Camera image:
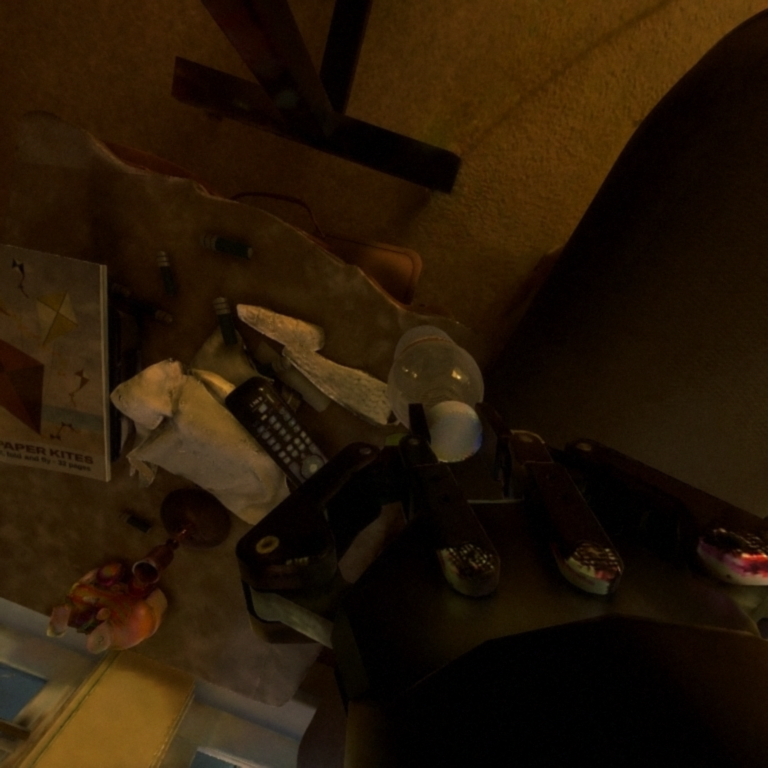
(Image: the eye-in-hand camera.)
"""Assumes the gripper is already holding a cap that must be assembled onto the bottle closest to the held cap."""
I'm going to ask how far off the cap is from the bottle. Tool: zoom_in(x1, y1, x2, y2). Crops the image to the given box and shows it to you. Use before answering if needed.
zoom_in(390, 380, 490, 480)
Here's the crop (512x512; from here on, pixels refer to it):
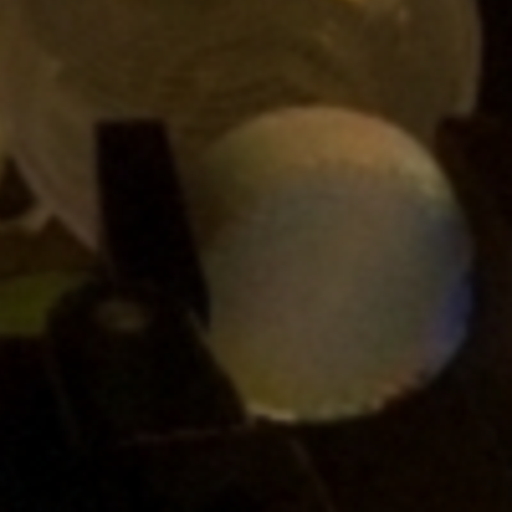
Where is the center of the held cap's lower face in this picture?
(305, 240)
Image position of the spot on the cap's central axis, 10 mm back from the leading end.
(324, 296)
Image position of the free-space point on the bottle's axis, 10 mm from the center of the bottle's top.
(273, 202)
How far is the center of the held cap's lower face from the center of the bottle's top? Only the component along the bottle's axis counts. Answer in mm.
20 mm
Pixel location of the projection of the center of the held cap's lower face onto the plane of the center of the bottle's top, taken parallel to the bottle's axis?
(282, 169)
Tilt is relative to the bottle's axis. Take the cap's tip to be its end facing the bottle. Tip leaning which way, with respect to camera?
Toward the camera.
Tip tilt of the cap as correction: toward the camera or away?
As correction, the tip should be tilted 9° away from the camera.
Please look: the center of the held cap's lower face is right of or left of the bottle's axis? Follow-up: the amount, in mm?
right, 2 mm
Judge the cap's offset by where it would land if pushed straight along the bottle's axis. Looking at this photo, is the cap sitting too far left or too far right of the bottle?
It's sitting too far right.
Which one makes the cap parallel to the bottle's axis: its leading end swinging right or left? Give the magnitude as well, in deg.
right, 1°
